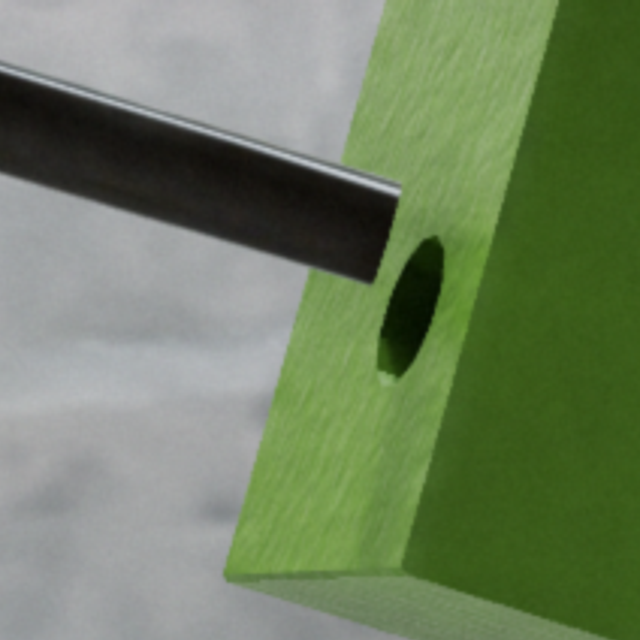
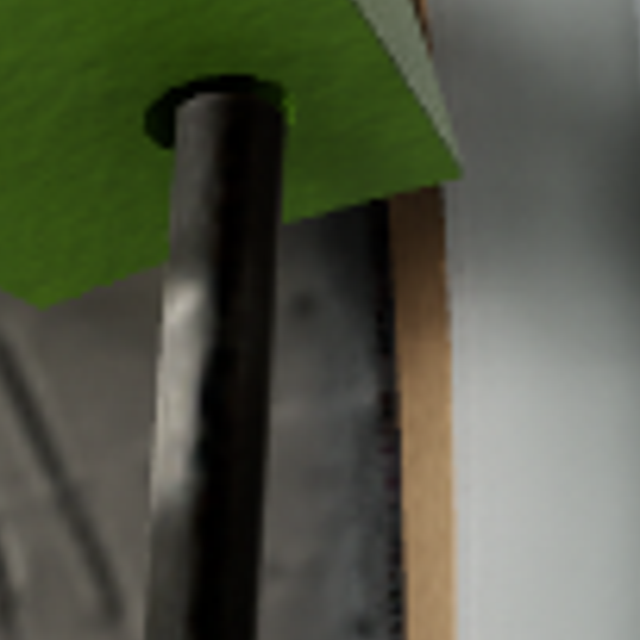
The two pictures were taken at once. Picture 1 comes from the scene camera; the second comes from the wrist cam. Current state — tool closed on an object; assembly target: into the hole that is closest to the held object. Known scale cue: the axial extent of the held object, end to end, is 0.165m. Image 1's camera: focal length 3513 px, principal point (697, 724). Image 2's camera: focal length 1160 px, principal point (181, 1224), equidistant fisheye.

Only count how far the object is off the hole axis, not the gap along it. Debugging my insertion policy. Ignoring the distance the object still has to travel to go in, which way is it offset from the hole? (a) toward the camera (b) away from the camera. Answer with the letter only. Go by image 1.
a
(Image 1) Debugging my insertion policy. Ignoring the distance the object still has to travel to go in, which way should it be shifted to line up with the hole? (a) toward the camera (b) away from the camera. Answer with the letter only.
b
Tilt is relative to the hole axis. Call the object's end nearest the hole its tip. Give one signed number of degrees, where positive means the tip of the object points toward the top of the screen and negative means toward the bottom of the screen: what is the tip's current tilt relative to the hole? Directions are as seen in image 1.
2.8
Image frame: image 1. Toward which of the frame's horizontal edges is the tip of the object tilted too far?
Toward the top edge
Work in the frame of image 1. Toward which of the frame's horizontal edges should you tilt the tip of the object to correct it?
Toward the bottom edge
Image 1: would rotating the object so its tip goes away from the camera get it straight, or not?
yes
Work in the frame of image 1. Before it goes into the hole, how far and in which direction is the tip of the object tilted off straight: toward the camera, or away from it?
12.7° toward the camera
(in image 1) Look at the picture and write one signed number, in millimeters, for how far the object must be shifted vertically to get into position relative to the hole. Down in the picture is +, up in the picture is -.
+4.1 mm
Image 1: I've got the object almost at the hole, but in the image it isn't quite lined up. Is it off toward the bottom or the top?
top
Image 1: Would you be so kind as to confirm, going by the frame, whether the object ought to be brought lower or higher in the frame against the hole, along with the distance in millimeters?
Lower, 4.1 mm
